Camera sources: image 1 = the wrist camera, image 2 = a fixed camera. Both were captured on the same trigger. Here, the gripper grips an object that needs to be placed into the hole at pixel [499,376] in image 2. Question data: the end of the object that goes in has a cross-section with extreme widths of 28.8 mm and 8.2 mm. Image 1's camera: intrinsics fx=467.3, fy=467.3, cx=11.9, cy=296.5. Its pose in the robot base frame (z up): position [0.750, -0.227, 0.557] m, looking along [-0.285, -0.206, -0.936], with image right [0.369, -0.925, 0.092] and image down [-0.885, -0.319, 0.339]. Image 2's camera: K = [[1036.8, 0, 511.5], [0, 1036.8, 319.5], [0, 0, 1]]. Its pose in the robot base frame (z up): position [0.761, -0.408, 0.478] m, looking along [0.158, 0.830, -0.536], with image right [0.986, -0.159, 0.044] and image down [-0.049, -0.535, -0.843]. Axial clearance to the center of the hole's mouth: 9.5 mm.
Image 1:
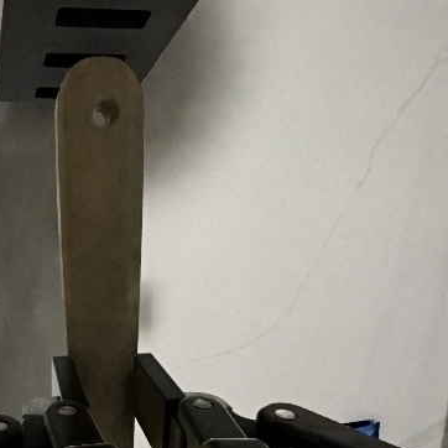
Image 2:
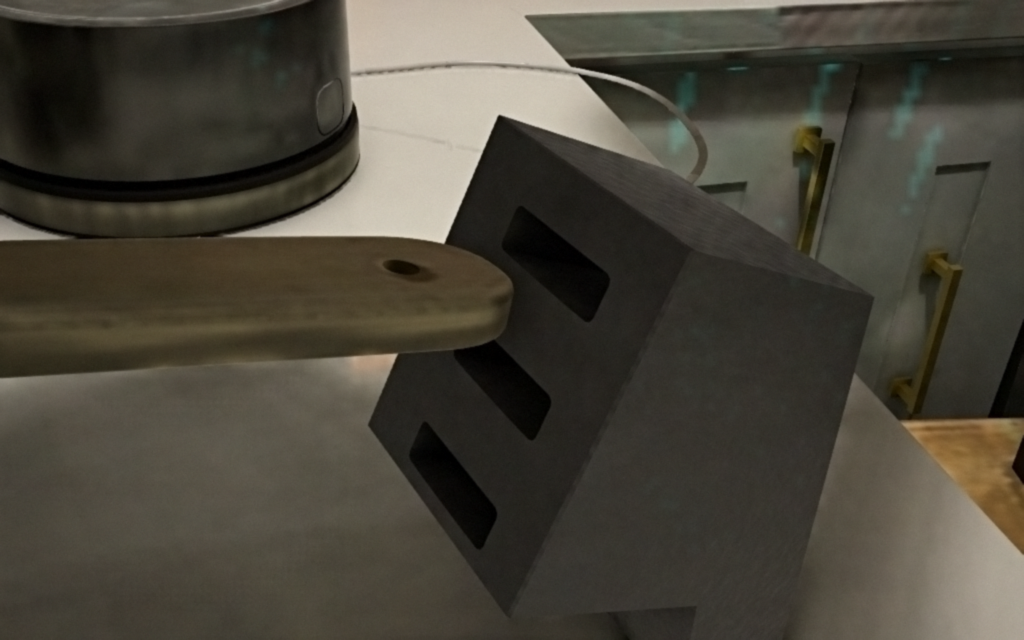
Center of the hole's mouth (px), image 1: (84, 61)
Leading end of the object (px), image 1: (98, 59)
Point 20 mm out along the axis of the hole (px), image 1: (86, 114)
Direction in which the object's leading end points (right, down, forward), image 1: [-0.03, -0.99, -0.12]
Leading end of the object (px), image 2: (494, 287)
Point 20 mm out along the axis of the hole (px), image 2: (406, 365)
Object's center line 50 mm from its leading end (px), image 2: (199, 300)
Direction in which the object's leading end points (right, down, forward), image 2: [0.82, -0.05, 0.57]
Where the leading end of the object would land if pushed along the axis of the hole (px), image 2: (537, 295)
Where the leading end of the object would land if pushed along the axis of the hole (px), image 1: (97, 31)
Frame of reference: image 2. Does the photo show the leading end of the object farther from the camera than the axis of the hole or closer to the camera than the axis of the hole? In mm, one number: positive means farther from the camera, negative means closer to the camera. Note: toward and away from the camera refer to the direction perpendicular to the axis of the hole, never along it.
-7
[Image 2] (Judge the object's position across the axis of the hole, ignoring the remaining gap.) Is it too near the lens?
Yes
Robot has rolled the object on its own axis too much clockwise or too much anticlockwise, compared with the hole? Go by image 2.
anticlockwise
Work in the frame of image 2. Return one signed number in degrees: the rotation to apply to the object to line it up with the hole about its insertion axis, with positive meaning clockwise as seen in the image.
4
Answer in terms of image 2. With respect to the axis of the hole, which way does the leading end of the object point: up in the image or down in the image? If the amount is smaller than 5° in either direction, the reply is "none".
Up
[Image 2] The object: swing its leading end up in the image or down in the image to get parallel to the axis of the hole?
Down
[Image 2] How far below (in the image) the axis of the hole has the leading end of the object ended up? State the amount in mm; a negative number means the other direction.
-15
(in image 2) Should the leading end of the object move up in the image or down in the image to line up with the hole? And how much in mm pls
Down, 15 mm
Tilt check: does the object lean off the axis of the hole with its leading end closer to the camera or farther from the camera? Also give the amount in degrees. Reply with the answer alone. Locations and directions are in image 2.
Closer, 3°
